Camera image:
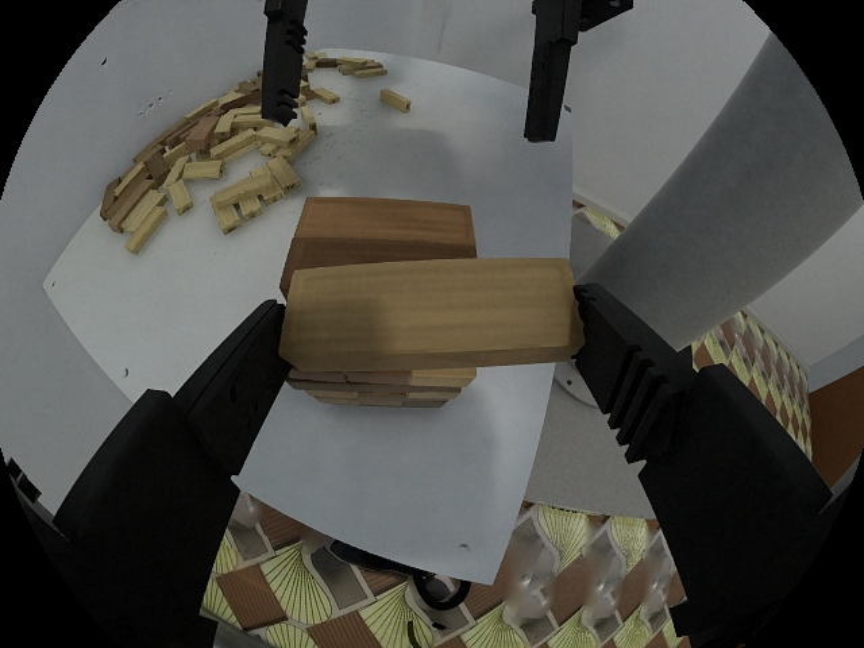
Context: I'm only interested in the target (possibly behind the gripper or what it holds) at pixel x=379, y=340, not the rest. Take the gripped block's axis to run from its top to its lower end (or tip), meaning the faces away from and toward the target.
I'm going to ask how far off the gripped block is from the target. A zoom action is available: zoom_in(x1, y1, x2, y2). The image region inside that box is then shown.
zoom_in(220, 120, 690, 590)
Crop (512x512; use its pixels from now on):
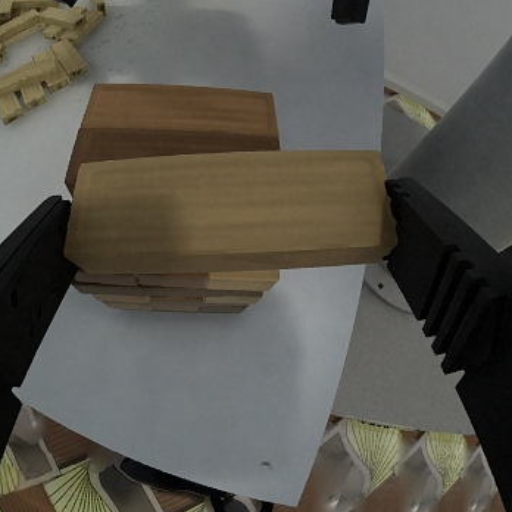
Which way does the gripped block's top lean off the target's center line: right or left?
Left
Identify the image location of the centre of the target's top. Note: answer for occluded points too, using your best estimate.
[173, 239]
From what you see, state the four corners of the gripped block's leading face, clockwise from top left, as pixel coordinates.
[99, 190], [362, 179], [380, 263], [88, 274]
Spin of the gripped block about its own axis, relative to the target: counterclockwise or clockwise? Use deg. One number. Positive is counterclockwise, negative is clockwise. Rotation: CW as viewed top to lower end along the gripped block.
1
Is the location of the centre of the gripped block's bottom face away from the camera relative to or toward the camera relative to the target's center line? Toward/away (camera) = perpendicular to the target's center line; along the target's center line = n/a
Toward
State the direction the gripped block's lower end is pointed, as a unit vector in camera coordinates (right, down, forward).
[0.04, 0.41, 0.91]
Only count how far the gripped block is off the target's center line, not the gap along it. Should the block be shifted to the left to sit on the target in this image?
Yes
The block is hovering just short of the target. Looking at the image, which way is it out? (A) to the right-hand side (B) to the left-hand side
A
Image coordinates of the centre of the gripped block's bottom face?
[231, 225]
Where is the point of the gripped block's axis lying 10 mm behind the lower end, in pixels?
[229, 204]
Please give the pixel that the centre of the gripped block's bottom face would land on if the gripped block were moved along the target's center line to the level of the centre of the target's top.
[218, 264]
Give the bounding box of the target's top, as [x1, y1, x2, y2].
[133, 205, 210, 277]
